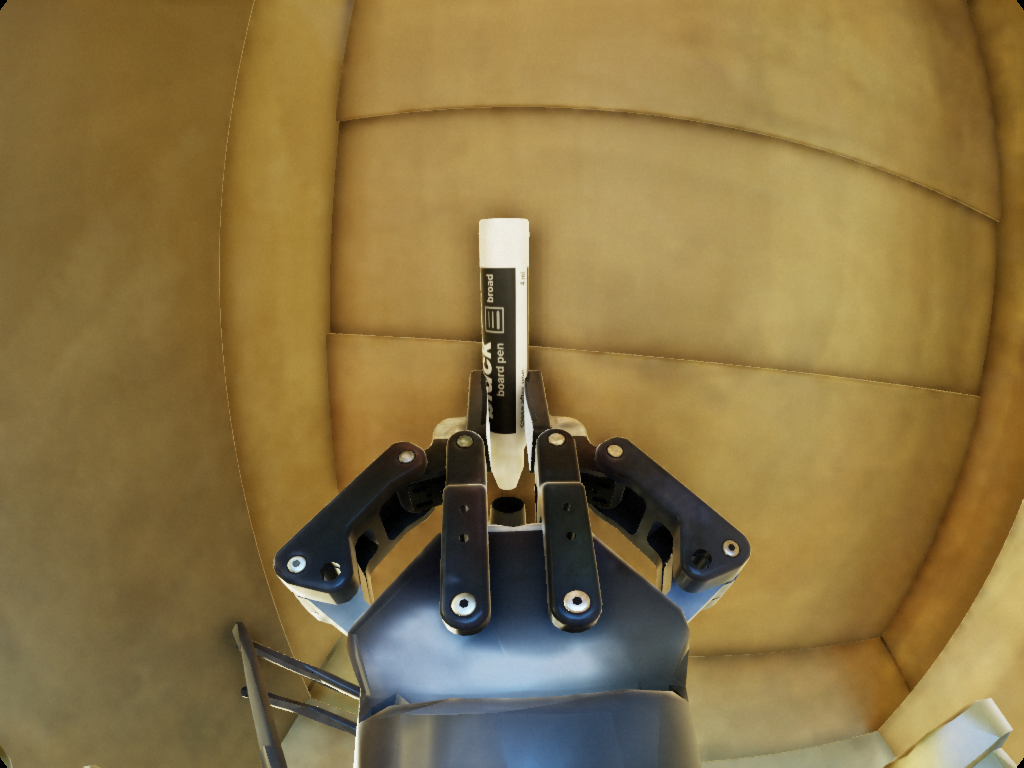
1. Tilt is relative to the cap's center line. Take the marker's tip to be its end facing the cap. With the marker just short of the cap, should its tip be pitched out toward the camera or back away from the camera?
Out toward the camera
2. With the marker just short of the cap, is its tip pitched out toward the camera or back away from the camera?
Back away from the camera
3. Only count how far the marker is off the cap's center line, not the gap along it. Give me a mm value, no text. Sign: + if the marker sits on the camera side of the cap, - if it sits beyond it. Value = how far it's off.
2.0
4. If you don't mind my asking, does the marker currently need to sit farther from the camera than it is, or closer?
farther
